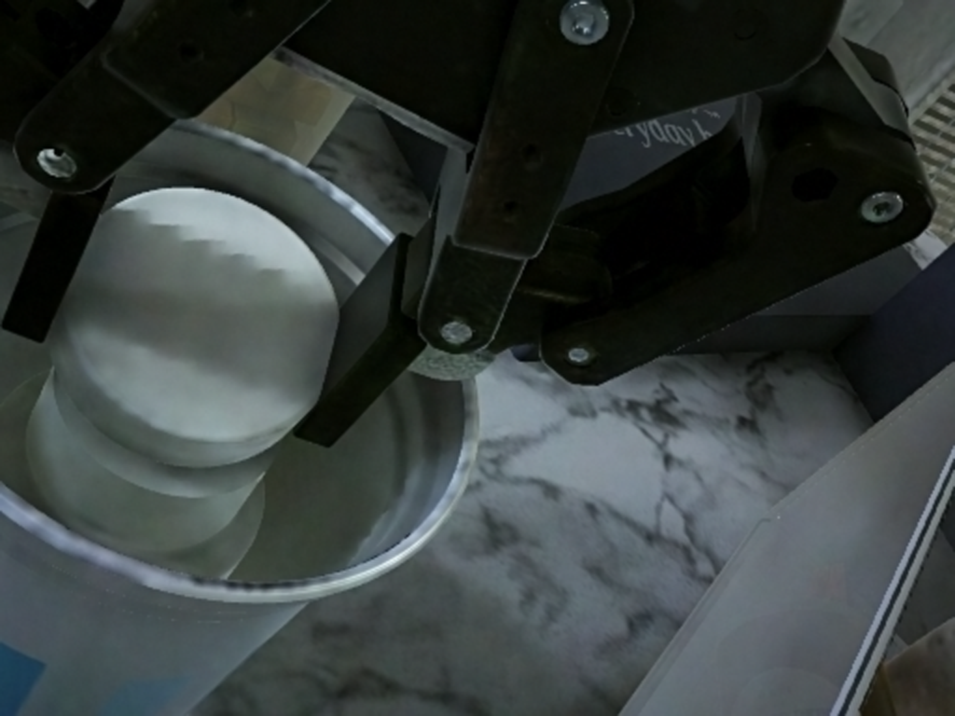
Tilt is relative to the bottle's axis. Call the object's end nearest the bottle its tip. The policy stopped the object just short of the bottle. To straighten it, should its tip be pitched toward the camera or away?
Its tip should be pitched toward the camera.

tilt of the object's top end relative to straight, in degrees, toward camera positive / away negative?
+16.9°

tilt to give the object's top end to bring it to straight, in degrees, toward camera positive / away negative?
-16.9°

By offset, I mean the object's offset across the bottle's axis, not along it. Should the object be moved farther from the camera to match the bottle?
No

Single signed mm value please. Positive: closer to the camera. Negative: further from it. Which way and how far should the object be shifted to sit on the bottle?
7.2
